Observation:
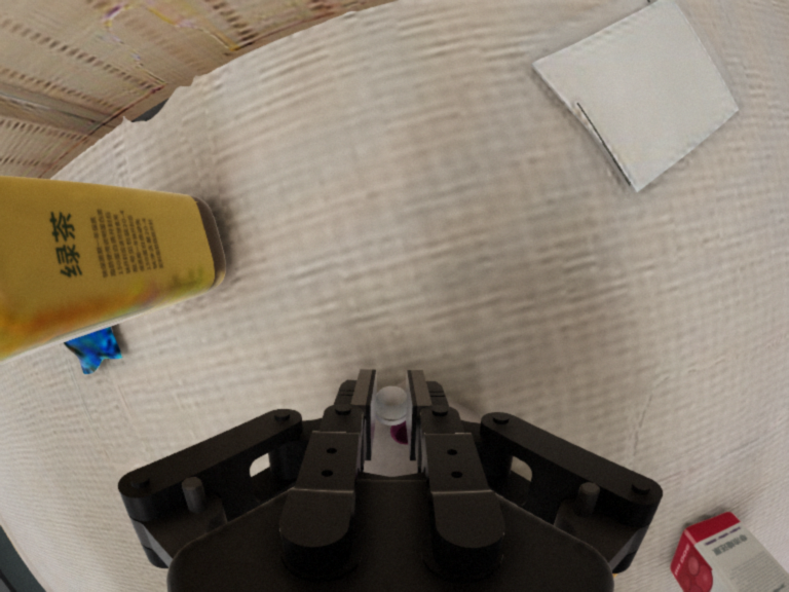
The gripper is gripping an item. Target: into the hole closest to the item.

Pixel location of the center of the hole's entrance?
[408, 428]

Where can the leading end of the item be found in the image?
[391, 413]

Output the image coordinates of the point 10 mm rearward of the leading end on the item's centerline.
[391, 396]

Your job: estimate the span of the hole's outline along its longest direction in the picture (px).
33

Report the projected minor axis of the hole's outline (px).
26

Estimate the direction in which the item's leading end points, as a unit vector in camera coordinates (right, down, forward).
[-0.02, 0.88, 0.47]

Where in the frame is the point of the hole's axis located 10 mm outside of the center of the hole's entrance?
[403, 417]

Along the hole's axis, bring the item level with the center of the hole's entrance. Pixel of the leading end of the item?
[400, 434]

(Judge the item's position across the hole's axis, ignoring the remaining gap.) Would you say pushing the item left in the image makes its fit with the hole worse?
Yes

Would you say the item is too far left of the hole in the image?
Yes

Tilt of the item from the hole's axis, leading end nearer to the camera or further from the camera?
nearer

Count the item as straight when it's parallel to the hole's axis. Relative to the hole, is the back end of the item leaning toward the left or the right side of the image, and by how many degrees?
Toward the right side, 17 degrees

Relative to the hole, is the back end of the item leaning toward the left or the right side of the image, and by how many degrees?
Toward the right side, 17 degrees

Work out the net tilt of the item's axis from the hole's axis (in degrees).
17
